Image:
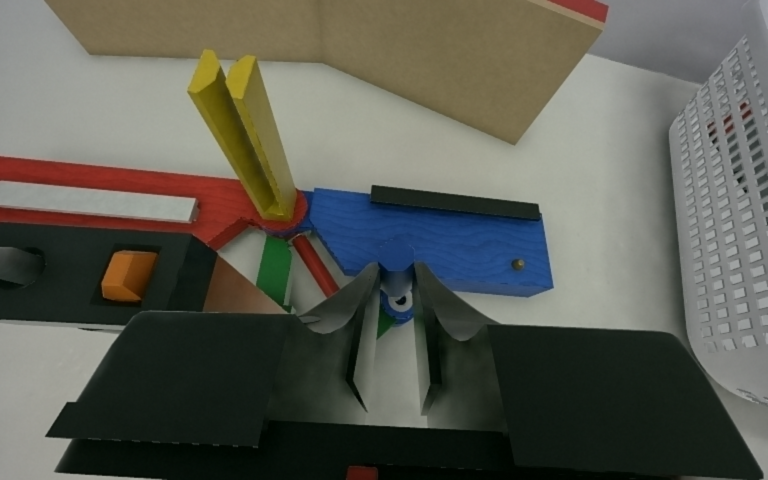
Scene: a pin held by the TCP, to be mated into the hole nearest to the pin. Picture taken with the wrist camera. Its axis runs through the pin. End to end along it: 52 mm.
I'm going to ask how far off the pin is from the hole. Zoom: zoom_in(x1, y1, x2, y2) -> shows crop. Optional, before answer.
zoom_in(340, 260, 440, 360)
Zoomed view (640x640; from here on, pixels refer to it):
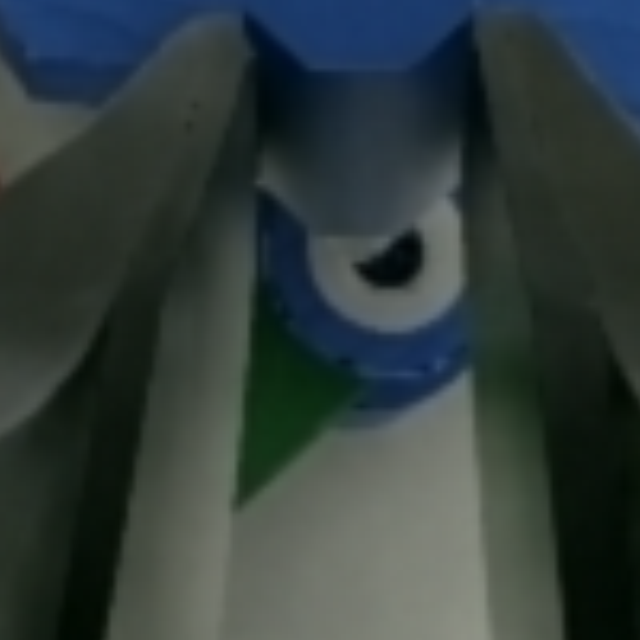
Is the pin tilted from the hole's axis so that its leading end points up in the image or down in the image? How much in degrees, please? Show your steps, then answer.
Leading end at (359, 248)
30 mm back along its center line: (359, 108)
If it were straight, that would be at (416, 172)
The difference has a component of 65.0 px up in the image
At about 12.48 px/mm, that's 65.0 / 12.48 = 5.2 mm
Its upper end leans asin(5.2 / 30) = 10° that way, so its leading end points down in the image
Answer: 10 degrees down
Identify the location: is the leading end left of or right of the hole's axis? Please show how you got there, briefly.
Leading end at (359, 248), hole at (388, 248)
Gap along the axis ≈ 11.5 mm
Pushed straight in, it lands at (341, 272)
Its miss has a component of 47.5 px left
Scale that way ≈ 10.09 px/mm
Offset = 47.5 / 10.09 = 4.7 mm
Answer: Left
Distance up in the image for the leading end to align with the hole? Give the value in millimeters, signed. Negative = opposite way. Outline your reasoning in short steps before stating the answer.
Leading end at (359, 248), hole at (388, 248)
Gap along the axis ≈ 11.5 mm
Pushed straight in, it lands at (341, 272)
Its miss has a component of 24.5 px down in the image
Scale that way ≈ 10.21 px/mm
Offset = 24.5 / 10.21 = 2.4 mm
Answer: +2.4
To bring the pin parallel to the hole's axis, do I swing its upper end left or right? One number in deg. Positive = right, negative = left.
+8
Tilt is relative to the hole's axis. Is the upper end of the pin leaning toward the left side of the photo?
Yes
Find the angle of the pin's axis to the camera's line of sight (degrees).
21
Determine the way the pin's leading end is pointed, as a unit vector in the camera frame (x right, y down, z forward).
[0.03, 0.54, 0.84]
